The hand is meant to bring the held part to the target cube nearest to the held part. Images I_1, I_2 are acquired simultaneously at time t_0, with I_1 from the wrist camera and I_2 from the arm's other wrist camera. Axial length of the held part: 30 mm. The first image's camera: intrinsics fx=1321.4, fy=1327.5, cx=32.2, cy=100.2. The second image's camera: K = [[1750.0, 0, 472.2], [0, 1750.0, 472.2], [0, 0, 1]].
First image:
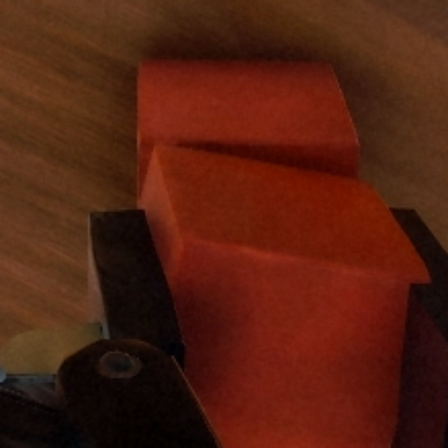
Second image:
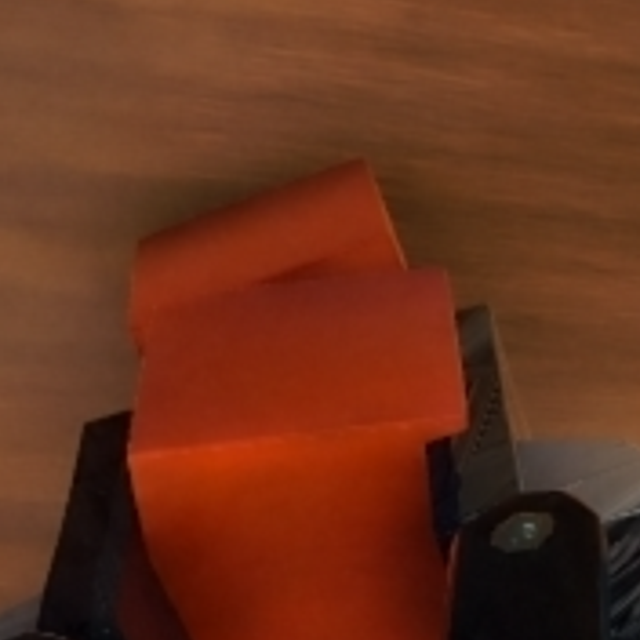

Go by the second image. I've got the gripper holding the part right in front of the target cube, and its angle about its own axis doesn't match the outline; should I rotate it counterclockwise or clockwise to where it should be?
Rotate it 12° counterclockwise.

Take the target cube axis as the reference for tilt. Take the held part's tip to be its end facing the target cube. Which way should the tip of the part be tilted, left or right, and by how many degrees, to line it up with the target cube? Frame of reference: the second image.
Left, 5 degrees

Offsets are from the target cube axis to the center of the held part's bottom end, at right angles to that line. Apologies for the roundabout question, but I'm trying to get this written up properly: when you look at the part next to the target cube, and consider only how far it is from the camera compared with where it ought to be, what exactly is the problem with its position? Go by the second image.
It's too close to the camera

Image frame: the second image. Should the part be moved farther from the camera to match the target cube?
Yes

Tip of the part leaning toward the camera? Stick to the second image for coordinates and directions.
Yes

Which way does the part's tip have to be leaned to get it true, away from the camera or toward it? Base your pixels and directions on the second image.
Away

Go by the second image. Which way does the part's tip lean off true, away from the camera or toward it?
Toward

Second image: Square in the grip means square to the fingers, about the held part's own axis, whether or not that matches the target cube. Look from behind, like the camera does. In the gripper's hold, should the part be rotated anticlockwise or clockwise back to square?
It should be rotated anticlockwise by 11 degrees.

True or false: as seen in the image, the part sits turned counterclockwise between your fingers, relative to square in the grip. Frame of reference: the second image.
False

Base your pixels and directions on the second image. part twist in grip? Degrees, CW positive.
+11°

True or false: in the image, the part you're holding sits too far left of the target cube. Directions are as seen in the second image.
False
